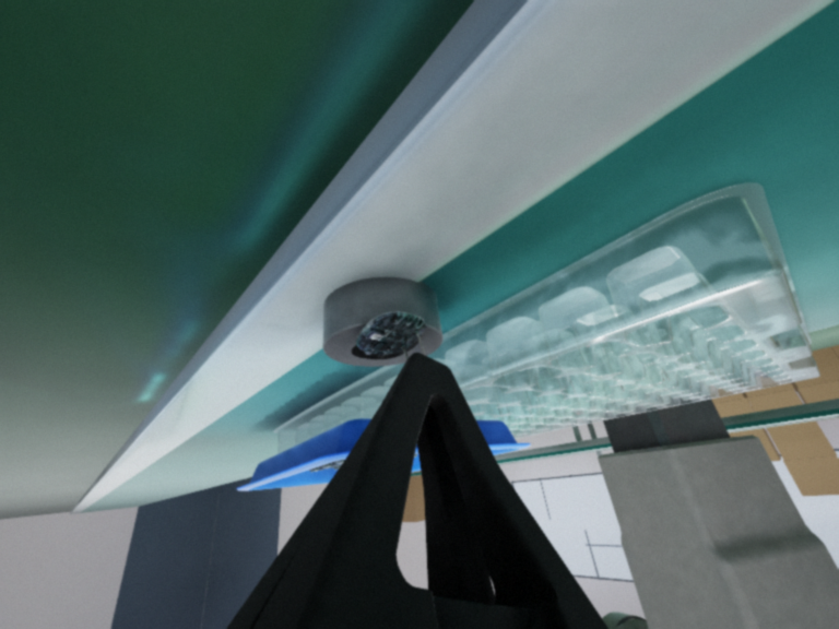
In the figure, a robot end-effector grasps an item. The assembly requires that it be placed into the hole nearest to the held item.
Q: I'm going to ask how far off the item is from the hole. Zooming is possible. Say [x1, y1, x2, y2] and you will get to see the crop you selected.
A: [310, 230, 490, 410]
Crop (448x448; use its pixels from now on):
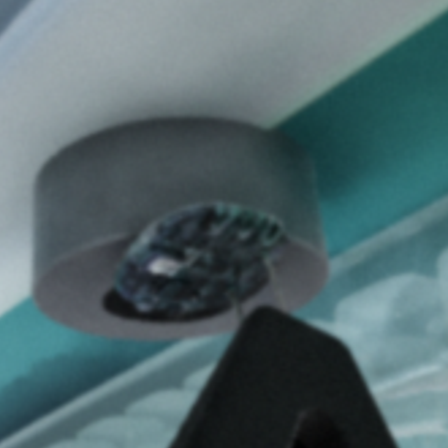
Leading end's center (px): (200, 257)
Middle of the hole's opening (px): (184, 293)
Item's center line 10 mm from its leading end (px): (212, 322)
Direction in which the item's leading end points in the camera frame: [-0.20, -0.80, 0.56]
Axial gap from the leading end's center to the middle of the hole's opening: 2.0 mm
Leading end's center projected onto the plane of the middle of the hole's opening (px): (198, 243)

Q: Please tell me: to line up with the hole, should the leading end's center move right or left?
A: Left

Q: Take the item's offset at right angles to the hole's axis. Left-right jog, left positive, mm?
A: 2.6 mm

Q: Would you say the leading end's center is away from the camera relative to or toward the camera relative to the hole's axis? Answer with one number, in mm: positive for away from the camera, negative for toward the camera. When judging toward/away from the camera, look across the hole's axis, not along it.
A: -17.7

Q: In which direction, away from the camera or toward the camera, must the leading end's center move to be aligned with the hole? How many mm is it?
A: Away, 17.7 mm

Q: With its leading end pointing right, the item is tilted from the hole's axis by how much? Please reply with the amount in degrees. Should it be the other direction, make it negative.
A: -5

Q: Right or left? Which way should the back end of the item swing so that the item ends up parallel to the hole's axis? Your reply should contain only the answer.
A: Left

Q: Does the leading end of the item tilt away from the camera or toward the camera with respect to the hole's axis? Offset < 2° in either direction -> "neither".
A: Away
